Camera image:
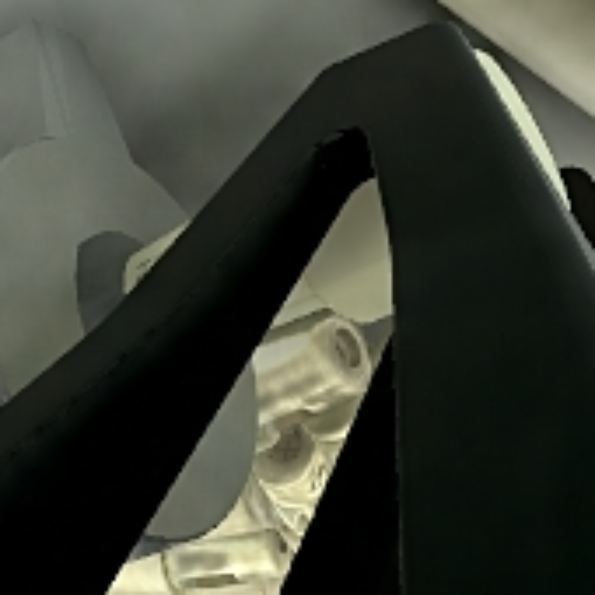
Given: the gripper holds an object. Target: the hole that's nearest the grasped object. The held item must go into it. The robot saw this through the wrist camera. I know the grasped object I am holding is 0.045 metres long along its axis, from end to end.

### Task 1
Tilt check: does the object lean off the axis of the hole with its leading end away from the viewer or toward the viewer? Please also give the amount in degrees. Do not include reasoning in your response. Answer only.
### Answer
Away, 3.3°

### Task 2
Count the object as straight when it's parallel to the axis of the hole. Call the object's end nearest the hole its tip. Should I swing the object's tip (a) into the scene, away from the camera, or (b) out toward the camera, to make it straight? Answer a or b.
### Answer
b
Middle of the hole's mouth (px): (140, 321)
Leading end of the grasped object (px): (159, 313)
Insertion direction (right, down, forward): [-0.83, 0.44, 0.35]
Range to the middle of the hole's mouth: 10.1 cm
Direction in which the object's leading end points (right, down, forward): [-0.80, 0.44, 0.41]
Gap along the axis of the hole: 2.4 mm
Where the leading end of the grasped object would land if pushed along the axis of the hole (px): (142, 321)
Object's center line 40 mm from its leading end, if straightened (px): (484, 156)
